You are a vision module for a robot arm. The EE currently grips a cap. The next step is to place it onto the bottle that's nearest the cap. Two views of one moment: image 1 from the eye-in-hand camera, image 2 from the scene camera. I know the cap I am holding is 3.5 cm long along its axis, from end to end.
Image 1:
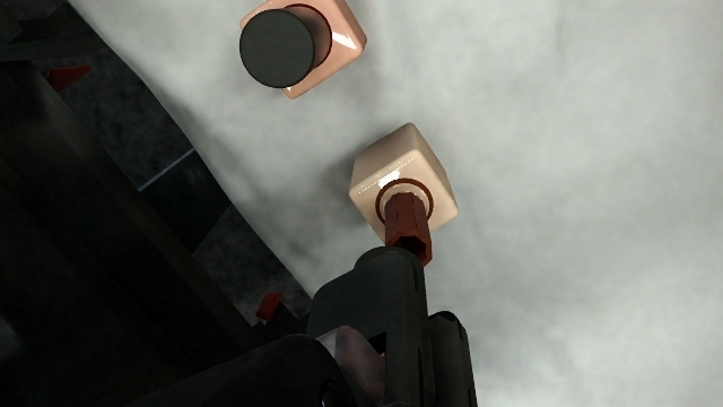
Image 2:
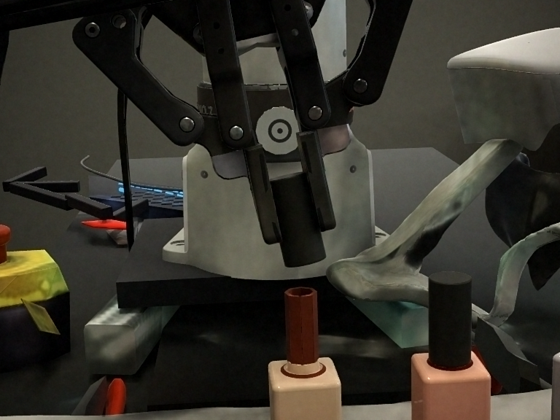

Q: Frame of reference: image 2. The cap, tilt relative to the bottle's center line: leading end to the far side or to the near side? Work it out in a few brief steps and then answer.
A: Leading end at [305, 261]
30 mm back along its center line: [288, 187]
If it were straight, that would be at [303, 187]
The difference has a component of 1.5 px to the far side
At about 0.5 px/mm, that's 1.5 / 0.5 = 3.0 mm
Its rear end leans asin(3.0 / 30) = 6° that way, so its leading end points to the near side
Answer: near side
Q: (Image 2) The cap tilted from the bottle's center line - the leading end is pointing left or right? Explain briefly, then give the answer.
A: Leading end at [305, 261]
30 mm back along its center line: [288, 187]
If it were straight, that would be at [303, 187]
The difference has a component of 14.5 px left
At about 2.57 px/mm, that's 14.5 / 2.57 = 5.6 mm
Its rear end leans asin(5.6 / 30) = 11° that way, so its leading end points right
Answer: right
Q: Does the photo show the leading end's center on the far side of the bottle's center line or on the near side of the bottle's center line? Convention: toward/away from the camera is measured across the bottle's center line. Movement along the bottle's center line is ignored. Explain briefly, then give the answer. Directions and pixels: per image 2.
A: Image 2: leading end at [305, 261], bottle at [300, 291]
Image 1: leading end at [388, 272], bottle at [408, 252]
Let g be the gap along the axis, d the offset away from image 2's camera, and s the offset to the right in image 2
s ≈ 2.4 mm
In image 2 it looks 11.8 mm out along the axis: 0.95 g + 0.31 d = 11.8
In image 1 it looks -5.3 mm across the axis (right is positive): -0.93 d - 0.37 s = -5.3
Solving: g = 10.9 mm, d = 4.7 mm
Answer: far side
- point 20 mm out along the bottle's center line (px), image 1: [412, 292]
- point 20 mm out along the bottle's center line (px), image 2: [298, 242]
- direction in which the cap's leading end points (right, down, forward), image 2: [0.22, 0.97, 0.11]
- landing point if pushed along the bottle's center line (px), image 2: [306, 287]
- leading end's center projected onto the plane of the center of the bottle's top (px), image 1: [388, 252]
